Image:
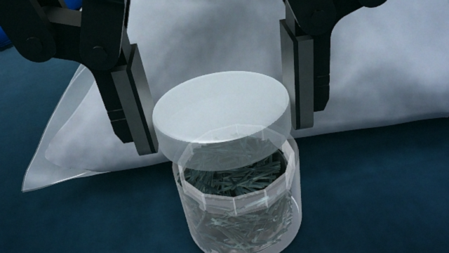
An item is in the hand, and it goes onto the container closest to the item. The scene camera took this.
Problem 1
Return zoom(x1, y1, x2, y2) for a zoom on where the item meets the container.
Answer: zoom(100, 3, 350, 253)
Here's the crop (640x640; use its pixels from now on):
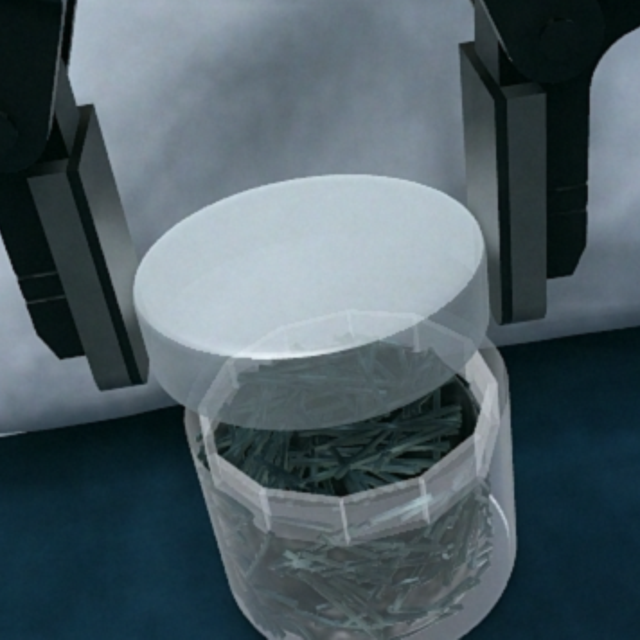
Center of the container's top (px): [344, 395]
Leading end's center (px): [317, 318]
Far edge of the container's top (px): [330, 312]
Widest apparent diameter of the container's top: 296 px
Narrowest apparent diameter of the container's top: 185 px
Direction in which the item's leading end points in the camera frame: [0.14, 0.82, 0.55]
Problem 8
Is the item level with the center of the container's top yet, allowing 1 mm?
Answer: No
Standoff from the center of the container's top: 10.7 mm
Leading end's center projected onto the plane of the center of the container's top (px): [326, 371]
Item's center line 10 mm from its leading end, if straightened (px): [307, 265]
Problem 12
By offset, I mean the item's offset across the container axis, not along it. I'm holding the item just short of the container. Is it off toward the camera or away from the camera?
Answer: It's off away from the camera.
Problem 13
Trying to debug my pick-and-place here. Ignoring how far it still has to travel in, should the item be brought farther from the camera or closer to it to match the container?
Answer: Closer
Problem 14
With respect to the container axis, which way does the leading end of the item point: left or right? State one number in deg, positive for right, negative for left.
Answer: -0.3
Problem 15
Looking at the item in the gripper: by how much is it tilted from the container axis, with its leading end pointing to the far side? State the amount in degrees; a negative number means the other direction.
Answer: -0.9
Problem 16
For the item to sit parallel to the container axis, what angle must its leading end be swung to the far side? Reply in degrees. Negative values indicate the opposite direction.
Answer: 0.9
